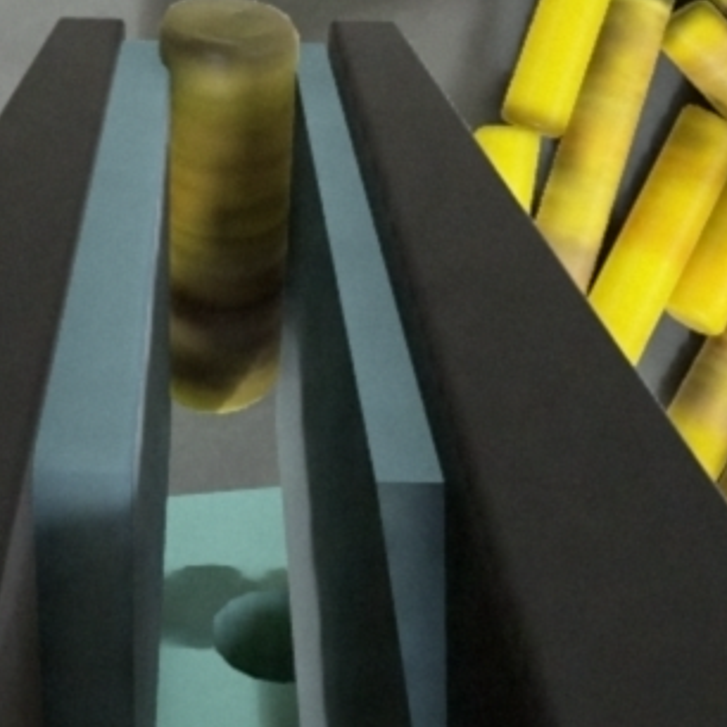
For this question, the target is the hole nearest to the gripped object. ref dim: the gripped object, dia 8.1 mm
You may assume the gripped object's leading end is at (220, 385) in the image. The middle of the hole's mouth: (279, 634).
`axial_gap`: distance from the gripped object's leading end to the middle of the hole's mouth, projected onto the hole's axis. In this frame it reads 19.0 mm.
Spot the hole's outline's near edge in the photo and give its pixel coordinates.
(279, 684)
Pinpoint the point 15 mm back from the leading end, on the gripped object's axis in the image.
(226, 196)
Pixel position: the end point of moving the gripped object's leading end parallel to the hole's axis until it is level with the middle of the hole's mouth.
(212, 635)
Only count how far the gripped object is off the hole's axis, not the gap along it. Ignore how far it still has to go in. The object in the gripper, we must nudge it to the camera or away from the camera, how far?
Away from the camera, 0.6 mm.
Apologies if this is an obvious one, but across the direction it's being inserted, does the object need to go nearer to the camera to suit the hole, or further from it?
further
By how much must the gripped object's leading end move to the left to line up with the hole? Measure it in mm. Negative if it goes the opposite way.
-4.7
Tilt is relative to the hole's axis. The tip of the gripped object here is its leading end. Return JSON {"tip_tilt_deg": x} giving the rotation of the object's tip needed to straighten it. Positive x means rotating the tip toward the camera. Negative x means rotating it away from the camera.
{"tip_tilt_deg": 15}
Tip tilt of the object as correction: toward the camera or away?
As correction, the tip should be tilted 15° toward the camera.
